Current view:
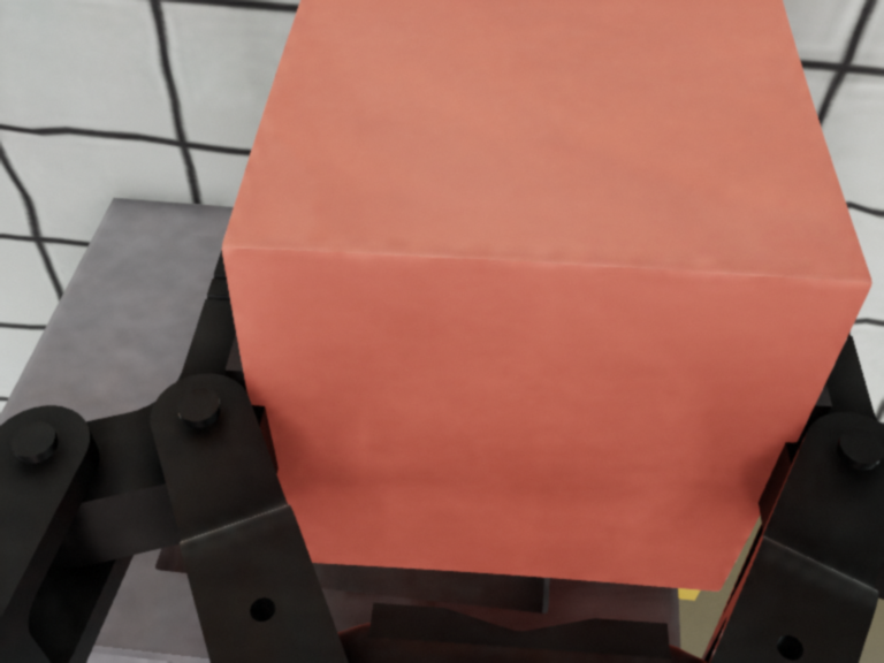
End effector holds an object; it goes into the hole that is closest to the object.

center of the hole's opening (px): x=380, y=426
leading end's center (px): x=508, y=403
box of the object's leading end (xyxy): [286, 260, 722, 594]
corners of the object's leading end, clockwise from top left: x=348, y=260, x=681, y=279, x=722, y=594, x=286, y=563
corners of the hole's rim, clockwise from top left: x=253, y=284, x=563, y=310, x=547, y=613, x=154, y=570
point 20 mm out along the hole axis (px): x=374, y=365
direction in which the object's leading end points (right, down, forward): [0.00, 0.67, 0.74]
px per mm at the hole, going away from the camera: 4.0
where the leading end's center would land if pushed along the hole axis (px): x=504, y=465
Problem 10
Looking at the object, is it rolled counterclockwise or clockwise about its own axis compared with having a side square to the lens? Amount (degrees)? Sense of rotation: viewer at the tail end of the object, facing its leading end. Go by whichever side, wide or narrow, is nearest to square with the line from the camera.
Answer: counterclockwise, 2°
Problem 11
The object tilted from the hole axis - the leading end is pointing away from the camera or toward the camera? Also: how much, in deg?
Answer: toward, 1°
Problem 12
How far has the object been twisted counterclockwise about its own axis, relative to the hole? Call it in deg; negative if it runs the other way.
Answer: 3
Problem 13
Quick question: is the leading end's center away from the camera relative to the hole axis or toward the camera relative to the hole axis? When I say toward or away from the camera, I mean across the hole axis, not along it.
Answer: toward
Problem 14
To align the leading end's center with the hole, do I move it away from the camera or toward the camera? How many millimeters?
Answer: away, 10 mm
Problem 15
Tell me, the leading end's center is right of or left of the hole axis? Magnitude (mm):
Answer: right, 25 mm
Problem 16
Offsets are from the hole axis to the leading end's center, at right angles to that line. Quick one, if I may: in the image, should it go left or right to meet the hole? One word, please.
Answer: left
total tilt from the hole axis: 1°
